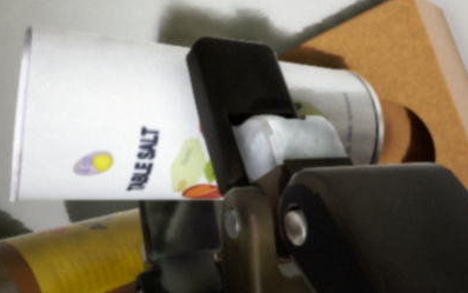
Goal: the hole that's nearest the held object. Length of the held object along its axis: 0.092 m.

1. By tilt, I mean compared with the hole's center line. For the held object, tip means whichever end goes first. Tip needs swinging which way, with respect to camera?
Away from the camera.

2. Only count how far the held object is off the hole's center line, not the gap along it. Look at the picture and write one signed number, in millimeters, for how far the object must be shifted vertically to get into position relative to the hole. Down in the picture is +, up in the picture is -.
+9.0 mm

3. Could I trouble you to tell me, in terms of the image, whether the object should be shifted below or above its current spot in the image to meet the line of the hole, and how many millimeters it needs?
Below, 9.0 mm

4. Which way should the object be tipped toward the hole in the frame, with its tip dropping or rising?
rising

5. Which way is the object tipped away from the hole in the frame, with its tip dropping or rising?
dropping

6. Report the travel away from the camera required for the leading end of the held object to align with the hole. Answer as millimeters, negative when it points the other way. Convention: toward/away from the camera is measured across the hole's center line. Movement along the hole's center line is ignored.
2.7

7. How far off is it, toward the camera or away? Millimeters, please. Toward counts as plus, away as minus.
+2.7 mm
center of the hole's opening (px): [374, 154]
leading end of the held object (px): [335, 134]
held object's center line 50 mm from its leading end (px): [186, 121]
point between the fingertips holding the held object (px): [190, 92]
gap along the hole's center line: 34.7 mm
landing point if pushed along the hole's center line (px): [375, 129]
